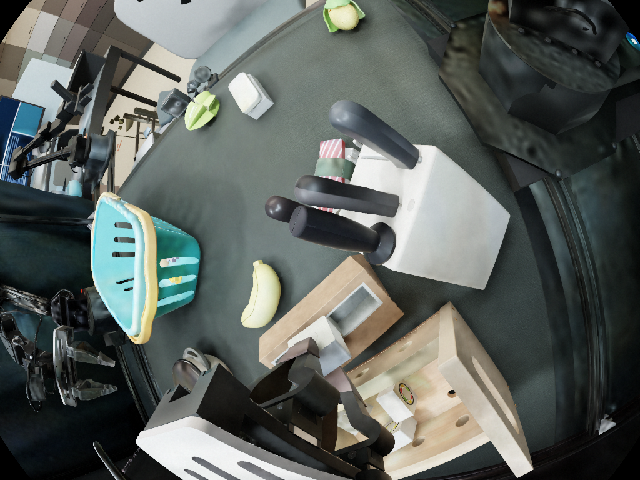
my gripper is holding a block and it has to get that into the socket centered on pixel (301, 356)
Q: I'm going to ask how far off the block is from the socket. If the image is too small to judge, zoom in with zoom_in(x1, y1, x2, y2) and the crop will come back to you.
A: zoom_in(250, 260, 400, 410)
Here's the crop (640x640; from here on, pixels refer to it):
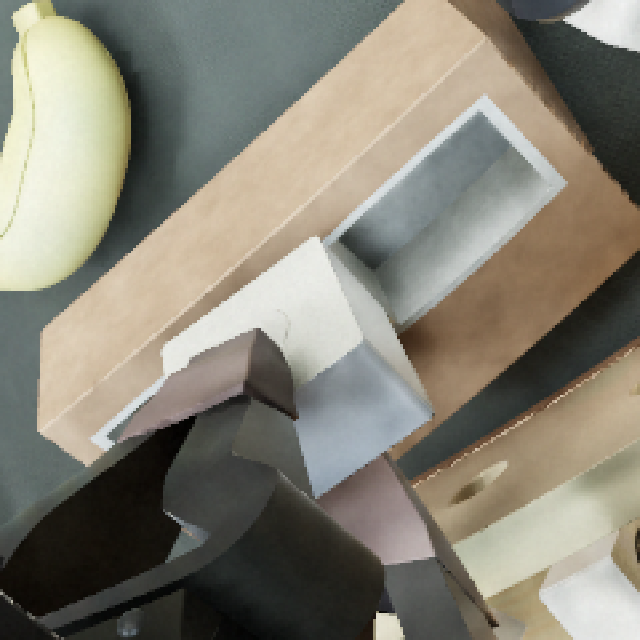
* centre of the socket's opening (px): (219,410)
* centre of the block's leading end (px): (271,326)
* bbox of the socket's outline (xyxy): [102, 312, 335, 496]
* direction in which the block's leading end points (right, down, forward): [-0.18, -0.19, 0.96]
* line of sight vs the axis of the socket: 38°
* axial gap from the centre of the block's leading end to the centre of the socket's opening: 2.7 mm
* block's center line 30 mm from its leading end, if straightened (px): (300,420)
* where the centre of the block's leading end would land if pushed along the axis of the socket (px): (269,319)

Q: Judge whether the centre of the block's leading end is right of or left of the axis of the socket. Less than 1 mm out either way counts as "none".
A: right

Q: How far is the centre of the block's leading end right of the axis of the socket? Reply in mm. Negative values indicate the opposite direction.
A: +13.9

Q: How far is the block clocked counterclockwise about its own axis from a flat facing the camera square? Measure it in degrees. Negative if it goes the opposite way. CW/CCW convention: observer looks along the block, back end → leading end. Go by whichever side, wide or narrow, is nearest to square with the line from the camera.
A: +23

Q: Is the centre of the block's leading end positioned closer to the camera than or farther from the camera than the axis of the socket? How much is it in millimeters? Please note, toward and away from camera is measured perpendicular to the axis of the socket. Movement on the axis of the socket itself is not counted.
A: closer, 19.0 mm

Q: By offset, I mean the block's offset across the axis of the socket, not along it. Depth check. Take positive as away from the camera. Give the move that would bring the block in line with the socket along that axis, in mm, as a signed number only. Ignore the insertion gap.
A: +19.0

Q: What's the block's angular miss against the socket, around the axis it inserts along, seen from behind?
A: 5 degrees clockwise

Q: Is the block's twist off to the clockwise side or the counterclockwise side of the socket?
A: clockwise

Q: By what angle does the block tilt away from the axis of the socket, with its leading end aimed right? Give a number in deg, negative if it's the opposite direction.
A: 0

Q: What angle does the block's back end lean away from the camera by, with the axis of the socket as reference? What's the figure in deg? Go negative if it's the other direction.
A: 0
